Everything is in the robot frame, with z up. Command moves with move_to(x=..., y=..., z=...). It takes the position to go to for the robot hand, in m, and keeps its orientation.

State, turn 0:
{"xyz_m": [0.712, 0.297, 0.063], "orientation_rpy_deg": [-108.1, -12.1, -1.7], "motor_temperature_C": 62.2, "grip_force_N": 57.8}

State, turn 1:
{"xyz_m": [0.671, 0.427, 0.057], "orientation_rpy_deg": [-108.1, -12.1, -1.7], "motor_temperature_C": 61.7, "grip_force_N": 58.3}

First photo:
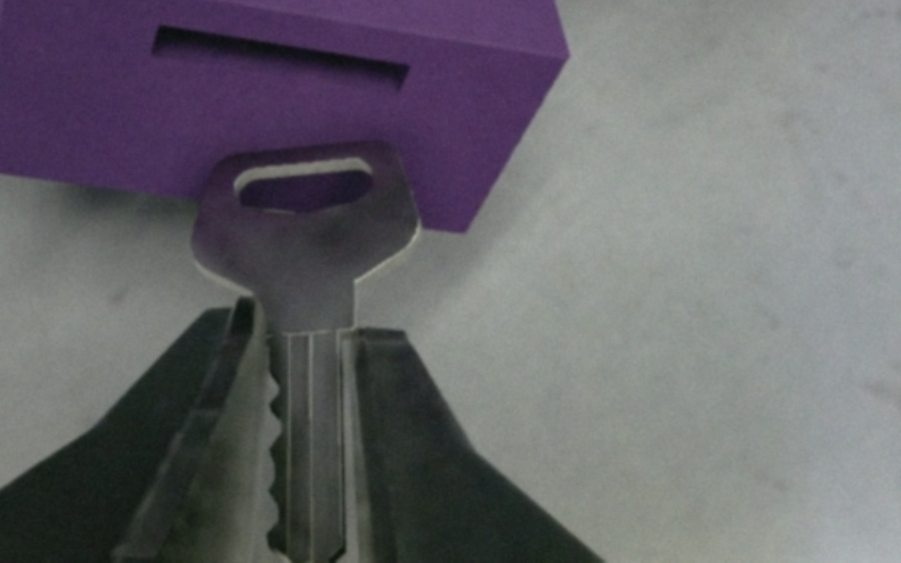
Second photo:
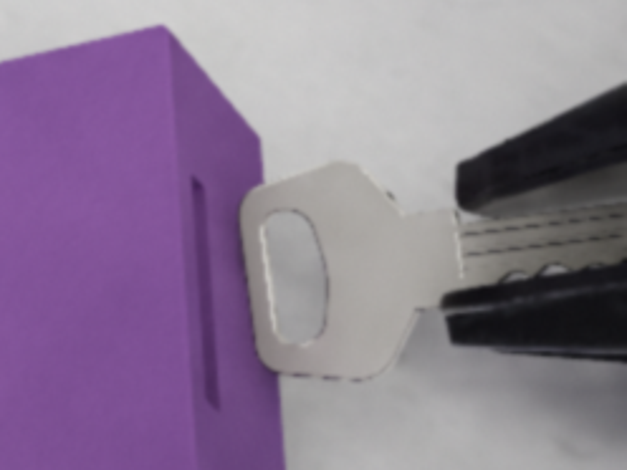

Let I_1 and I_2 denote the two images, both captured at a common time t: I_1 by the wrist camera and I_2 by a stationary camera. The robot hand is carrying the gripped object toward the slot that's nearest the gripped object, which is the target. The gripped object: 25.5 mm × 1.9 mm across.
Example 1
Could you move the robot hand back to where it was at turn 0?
move_to(x=0.712, y=0.297, z=0.063)
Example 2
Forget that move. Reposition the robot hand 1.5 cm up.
move_to(x=0.671, y=0.427, z=0.072)
